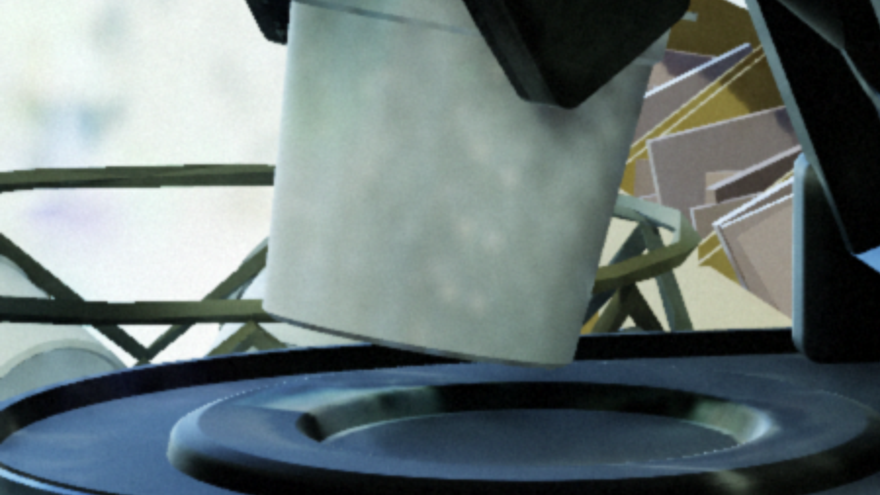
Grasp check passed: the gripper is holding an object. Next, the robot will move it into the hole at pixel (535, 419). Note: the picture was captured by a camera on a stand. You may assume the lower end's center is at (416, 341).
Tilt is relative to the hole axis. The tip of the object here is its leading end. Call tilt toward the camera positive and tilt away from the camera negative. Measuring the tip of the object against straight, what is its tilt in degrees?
+5°
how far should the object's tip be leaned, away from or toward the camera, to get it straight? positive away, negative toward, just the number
+5°
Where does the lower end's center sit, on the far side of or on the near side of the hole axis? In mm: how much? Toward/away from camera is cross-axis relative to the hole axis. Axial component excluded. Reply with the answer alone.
far side, 6 mm
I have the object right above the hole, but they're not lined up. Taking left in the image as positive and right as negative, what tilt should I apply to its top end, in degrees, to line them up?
10°
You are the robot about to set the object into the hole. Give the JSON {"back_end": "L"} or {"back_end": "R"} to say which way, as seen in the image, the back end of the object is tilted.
{"back_end": "R"}
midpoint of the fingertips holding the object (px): (489, 44)
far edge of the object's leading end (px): (415, 330)
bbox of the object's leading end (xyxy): [260, 312, 571, 370]
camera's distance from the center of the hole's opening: 71.4 cm
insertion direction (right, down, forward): [-0.01, 0.99, 0.11]
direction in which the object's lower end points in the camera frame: [-0.18, 0.98, 0.01]
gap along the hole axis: 8 mm
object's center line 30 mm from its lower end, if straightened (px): (416, 87)
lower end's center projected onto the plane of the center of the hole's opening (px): (416, 411)
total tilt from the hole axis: 12 degrees
